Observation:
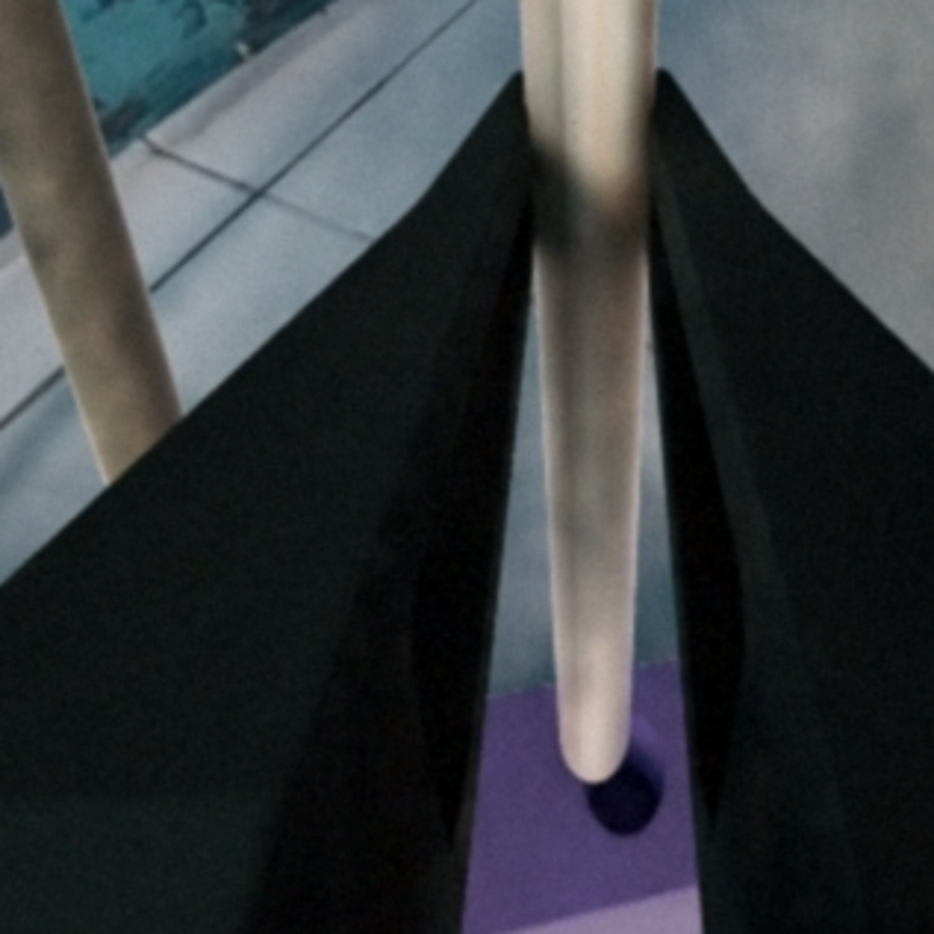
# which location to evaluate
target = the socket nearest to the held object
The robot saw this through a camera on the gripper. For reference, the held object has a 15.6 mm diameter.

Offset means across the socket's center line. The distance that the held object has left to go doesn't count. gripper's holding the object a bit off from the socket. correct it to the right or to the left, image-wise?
to the right
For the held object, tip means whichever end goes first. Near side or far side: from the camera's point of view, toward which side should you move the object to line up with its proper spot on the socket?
Far side
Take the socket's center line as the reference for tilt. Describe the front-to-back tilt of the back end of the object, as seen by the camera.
Leaning toward the camera
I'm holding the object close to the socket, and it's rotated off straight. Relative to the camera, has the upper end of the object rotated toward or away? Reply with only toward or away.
toward
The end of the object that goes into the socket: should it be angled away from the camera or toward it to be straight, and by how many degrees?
Toward the camera, 6.5°
